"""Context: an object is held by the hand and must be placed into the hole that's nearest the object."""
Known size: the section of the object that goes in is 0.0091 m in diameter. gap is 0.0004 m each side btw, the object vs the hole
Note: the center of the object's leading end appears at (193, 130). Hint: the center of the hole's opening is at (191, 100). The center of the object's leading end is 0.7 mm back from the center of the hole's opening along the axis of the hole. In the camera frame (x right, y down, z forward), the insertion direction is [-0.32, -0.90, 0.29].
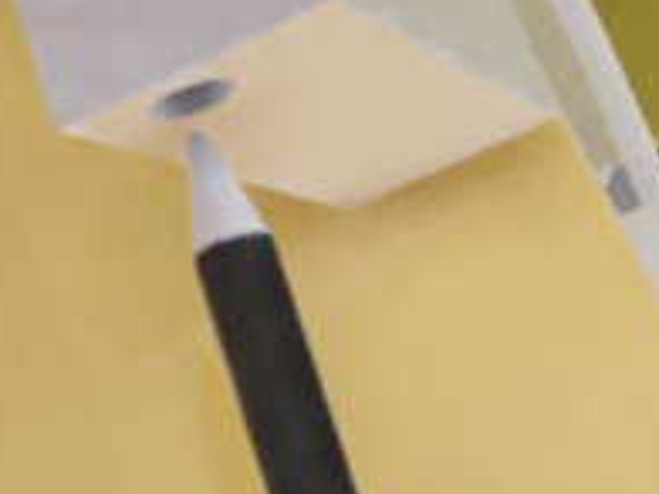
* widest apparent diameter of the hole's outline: 94 px
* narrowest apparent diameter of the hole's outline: 28 px
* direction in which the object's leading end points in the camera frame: [-0.30, -0.92, 0.25]
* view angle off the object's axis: 75.8°
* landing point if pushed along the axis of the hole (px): (191, 124)
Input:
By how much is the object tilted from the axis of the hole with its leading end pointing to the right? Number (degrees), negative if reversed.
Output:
+1.3
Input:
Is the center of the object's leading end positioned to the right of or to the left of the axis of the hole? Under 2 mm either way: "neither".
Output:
neither
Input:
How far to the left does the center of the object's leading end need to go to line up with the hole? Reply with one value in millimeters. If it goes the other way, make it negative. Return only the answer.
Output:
-0.9
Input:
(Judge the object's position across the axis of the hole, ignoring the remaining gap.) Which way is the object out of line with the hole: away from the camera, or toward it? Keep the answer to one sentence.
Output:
It is out of line away from the camera.
